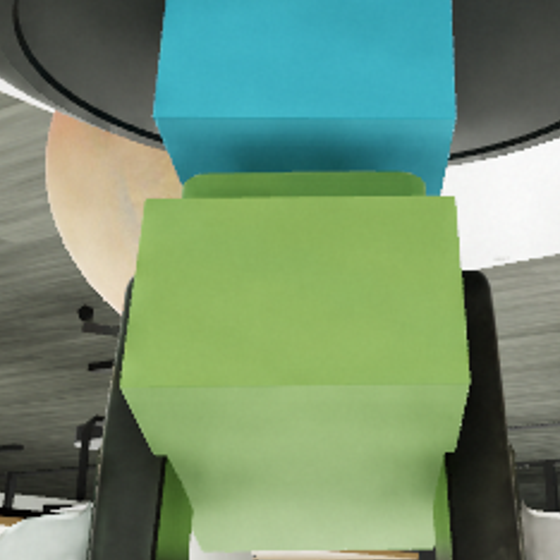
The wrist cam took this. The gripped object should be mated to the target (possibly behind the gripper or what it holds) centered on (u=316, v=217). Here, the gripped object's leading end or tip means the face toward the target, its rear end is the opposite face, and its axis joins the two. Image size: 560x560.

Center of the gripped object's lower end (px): [312, 286]
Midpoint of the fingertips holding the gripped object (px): [311, 296]
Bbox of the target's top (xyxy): [149, 116, 458, 283]
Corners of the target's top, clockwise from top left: [149, 116], [458, 118], [427, 283], [221, 283]
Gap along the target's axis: 8.5 mm
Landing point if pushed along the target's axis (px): [314, 221]
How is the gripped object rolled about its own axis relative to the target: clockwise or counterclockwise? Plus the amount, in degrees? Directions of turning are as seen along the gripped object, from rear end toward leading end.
0°
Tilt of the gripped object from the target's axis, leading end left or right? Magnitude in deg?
1° left
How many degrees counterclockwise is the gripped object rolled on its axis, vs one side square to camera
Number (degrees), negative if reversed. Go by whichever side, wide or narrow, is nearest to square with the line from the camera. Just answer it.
3
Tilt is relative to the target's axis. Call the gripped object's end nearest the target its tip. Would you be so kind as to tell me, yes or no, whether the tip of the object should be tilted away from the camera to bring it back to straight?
No
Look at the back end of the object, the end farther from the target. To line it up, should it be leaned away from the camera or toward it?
Away
